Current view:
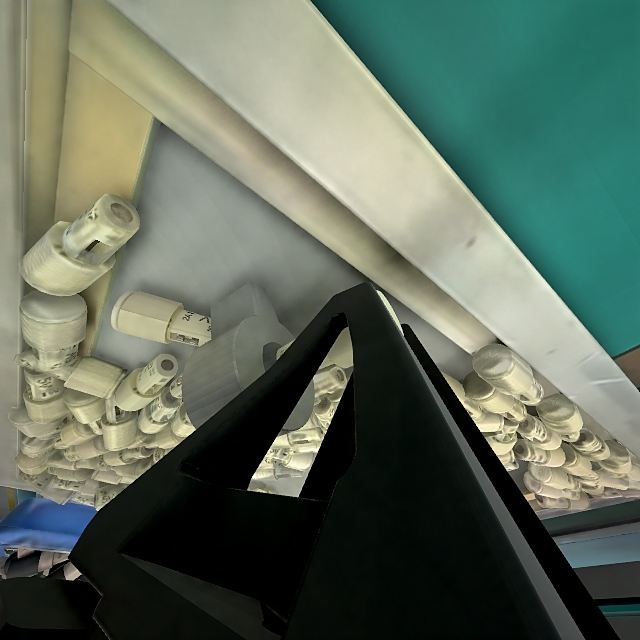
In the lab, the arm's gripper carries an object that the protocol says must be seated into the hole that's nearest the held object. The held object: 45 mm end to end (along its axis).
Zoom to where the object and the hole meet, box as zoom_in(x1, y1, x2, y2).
zoom_in(210, 290, 440, 520)
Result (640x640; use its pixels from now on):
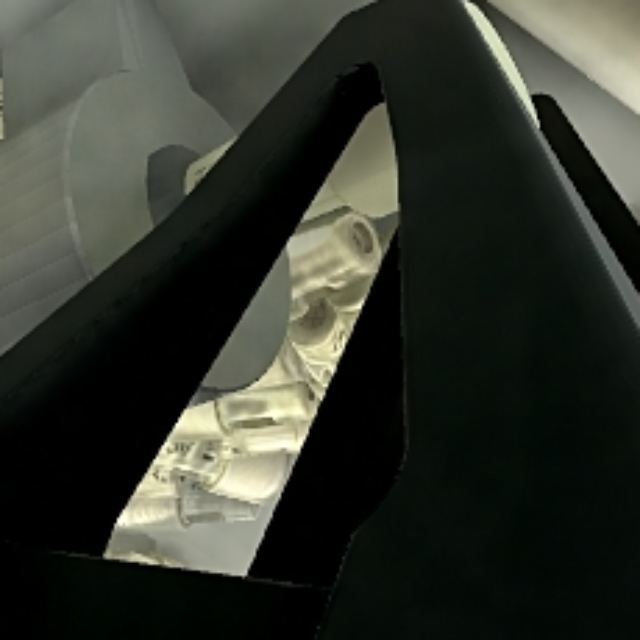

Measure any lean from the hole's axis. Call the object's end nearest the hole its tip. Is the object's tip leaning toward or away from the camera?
It's leaning away from the camera.

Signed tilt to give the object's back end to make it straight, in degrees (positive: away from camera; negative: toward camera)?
+3°

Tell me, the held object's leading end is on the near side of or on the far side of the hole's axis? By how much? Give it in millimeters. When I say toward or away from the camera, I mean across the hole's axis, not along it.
Far side, 0.4 mm

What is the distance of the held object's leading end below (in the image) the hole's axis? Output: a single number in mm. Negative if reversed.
0.1
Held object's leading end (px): x=213, y=210
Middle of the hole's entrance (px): x=197, y=216
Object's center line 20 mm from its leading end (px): x=329, y=154
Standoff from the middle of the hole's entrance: 2.4 mm
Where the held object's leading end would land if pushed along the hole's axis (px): x=199, y=216
